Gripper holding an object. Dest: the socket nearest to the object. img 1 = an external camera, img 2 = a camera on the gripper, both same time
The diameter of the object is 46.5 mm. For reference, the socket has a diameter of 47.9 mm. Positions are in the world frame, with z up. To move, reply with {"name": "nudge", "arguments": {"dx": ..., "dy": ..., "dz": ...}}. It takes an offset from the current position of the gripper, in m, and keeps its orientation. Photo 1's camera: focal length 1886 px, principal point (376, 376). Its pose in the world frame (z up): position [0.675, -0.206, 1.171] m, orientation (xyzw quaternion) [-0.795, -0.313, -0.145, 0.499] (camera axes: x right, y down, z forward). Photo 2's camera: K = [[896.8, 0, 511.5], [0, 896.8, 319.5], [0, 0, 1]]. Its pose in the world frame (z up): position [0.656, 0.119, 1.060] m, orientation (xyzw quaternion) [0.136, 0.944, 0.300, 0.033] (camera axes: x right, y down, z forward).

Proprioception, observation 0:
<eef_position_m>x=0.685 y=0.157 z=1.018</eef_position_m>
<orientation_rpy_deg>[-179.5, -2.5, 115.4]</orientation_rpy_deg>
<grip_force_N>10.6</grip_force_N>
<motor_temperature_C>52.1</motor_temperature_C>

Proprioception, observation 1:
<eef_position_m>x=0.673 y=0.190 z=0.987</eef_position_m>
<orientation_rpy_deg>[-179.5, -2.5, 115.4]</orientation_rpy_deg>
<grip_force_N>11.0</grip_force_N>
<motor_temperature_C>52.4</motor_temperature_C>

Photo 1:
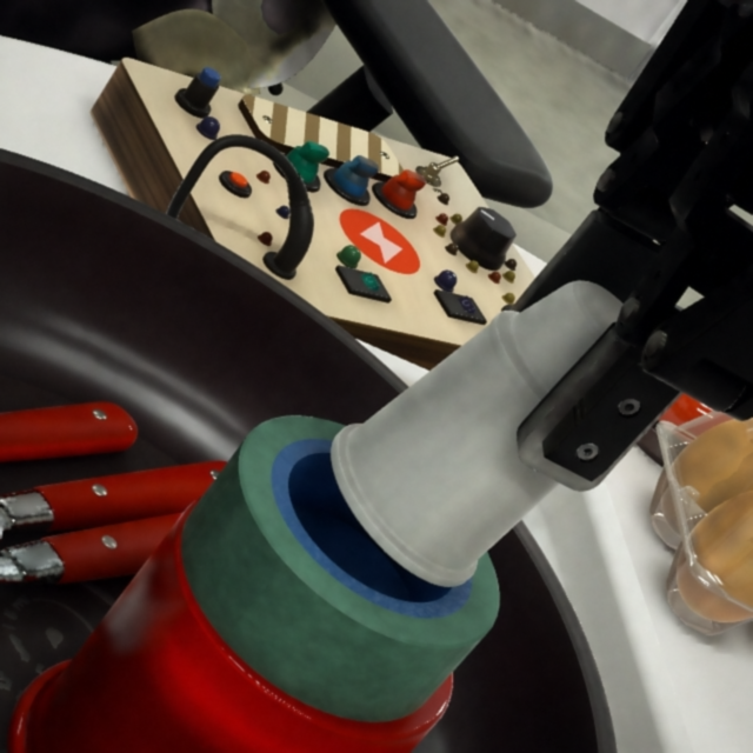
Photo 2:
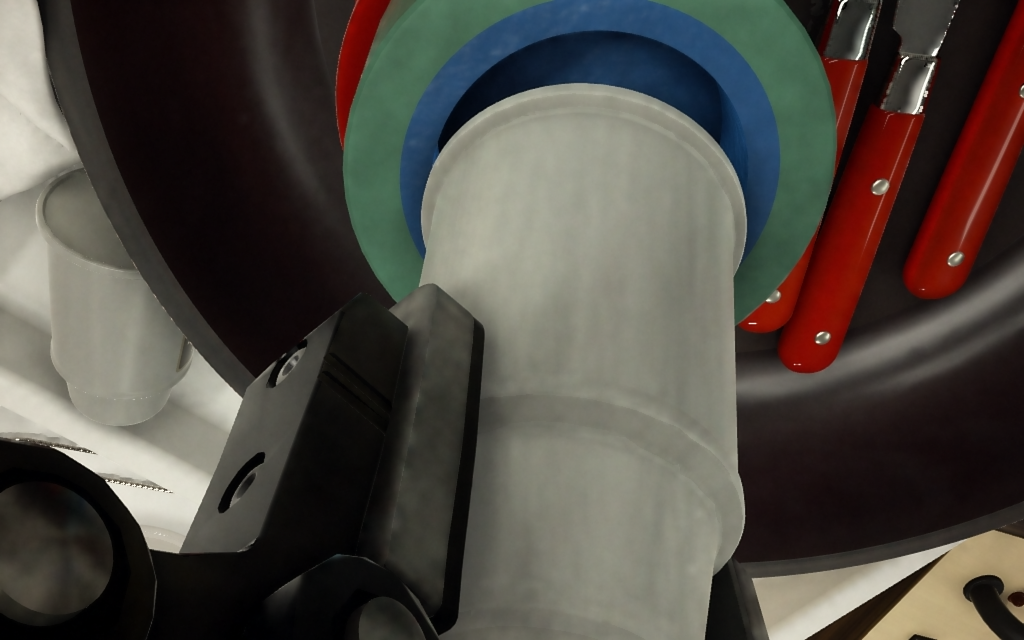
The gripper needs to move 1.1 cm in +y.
{"name": "nudge", "arguments": {"dx": 0.000, "dy": 0.011, "dz": 0.000}}
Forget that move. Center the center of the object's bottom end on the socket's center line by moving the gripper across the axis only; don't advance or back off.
{"name": "nudge", "arguments": {"dx": -0.002, "dy": -0.002, "dz": 0.000}}
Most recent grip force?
11.0 N
